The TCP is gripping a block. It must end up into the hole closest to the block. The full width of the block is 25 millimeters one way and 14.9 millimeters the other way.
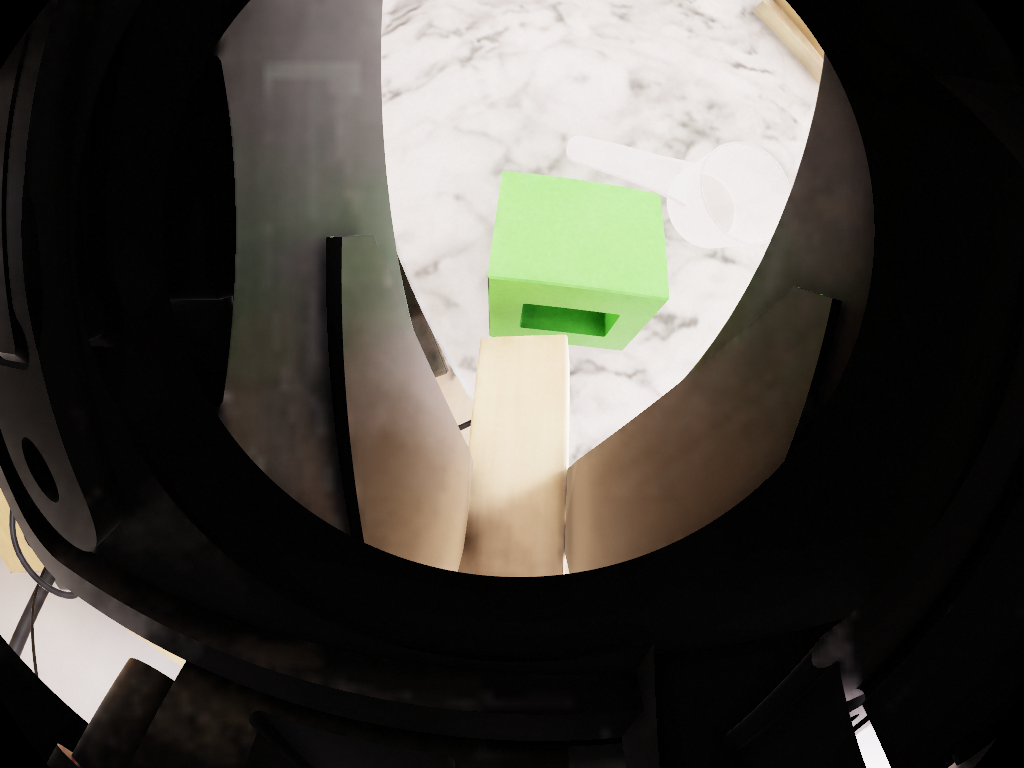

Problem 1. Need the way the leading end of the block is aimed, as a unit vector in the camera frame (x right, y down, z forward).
[0.06, -0.89, 0.45]
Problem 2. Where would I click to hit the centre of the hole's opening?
(567, 321)
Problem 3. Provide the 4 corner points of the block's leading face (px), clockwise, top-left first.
(480, 336), (567, 333), (569, 359), (490, 361)
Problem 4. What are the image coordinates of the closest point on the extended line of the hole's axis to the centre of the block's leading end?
(565, 355)
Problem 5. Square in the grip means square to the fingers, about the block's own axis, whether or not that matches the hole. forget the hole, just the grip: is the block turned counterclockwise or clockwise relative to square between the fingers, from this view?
counterclockwise
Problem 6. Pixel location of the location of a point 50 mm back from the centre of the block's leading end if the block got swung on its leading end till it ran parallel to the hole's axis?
(511, 519)
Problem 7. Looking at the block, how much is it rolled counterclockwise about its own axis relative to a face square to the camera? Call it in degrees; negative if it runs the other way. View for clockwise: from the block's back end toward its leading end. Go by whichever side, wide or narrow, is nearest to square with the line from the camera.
9
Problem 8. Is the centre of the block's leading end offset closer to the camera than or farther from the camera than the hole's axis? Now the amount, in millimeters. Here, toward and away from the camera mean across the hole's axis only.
closer, 4.3 mm
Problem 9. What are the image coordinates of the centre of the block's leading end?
(526, 348)
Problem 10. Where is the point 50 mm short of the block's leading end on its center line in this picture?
(516, 518)
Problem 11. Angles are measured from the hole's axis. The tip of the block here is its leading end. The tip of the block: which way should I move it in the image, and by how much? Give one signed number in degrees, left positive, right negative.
-2°
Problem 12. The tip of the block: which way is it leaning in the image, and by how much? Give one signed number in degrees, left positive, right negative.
2°
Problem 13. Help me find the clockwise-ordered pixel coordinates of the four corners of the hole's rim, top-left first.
(523, 303), (620, 314), (604, 336), (519, 327)
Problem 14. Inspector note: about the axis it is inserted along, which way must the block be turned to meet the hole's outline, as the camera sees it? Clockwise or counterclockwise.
clockwise
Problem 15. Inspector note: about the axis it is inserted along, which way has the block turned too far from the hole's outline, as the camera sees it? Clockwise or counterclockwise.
counterclockwise
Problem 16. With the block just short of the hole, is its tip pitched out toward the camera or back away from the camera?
Back away from the camera
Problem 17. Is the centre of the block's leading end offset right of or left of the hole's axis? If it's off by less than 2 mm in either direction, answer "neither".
left
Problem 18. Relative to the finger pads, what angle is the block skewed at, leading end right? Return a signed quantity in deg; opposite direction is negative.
0
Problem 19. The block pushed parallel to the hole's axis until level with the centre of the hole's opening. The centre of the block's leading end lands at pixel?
(529, 313)
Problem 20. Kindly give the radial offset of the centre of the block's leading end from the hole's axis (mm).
12.7 mm
